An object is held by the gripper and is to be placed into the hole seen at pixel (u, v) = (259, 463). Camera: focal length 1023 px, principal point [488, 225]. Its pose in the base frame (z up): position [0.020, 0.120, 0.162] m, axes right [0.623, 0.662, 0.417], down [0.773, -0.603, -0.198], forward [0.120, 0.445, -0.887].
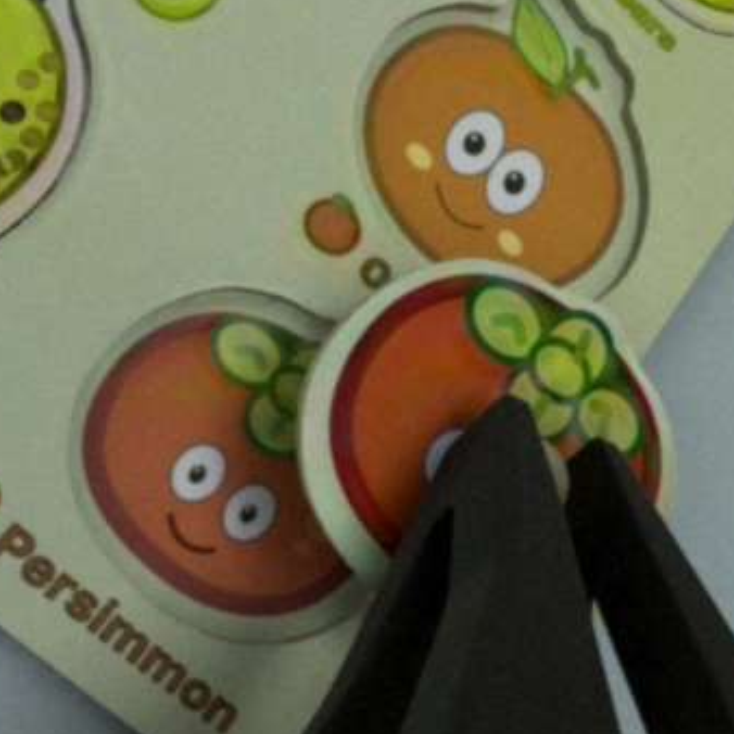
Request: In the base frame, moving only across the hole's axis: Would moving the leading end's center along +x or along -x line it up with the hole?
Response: -x
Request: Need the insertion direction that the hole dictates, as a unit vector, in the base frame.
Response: [0.00, 0.00, -1.00]
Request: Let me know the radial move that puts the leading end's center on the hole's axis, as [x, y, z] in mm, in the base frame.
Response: [-15.2, -19.4, 0.0]
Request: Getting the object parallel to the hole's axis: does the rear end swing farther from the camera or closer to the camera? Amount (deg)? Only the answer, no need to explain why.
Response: farther, 3 deg
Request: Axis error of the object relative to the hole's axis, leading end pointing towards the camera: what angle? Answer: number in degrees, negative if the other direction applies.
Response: -3
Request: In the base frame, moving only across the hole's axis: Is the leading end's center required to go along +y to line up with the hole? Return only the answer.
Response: no
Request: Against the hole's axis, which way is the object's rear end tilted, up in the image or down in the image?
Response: down
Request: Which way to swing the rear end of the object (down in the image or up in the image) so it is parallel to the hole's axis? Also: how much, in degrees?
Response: up, 7 deg
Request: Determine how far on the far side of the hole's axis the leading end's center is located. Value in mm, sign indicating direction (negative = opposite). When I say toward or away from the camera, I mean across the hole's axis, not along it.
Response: 24.5
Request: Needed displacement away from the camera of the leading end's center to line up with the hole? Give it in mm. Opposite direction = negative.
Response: -24.5
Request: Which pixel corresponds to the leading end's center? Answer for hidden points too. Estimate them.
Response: [491, 447]
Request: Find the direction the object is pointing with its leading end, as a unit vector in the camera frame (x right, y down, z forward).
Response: [-0.36, 0.08, 0.93]
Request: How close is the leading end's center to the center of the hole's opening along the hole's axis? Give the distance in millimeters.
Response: Can't tell exactly from nearly end-on: about 22 to 39 mm. A look from the side would settle it.
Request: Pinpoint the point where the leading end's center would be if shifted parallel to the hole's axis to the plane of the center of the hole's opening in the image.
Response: [415, 448]
